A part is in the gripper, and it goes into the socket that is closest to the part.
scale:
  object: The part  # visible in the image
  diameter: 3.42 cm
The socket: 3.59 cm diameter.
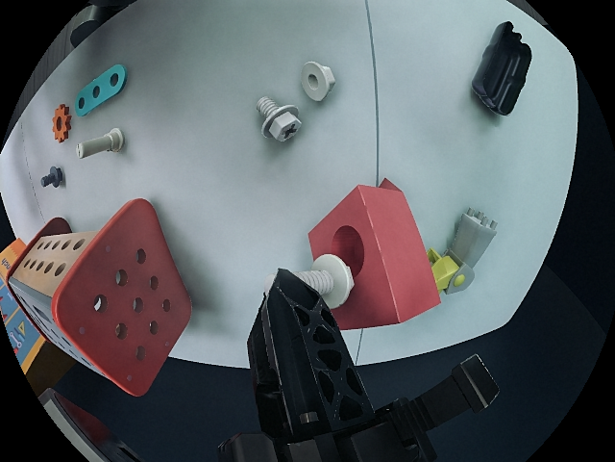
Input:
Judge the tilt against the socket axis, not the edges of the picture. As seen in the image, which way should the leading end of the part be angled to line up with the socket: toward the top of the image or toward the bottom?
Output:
top
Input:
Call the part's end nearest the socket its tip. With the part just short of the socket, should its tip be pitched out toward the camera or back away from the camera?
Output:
Out toward the camera
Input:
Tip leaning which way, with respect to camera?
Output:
Away from the camera.
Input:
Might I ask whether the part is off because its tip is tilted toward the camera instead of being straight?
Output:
No
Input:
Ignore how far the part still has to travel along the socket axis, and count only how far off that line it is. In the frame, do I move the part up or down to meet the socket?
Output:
up
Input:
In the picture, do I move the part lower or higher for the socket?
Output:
Move it higher in the picture.
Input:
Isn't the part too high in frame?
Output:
No
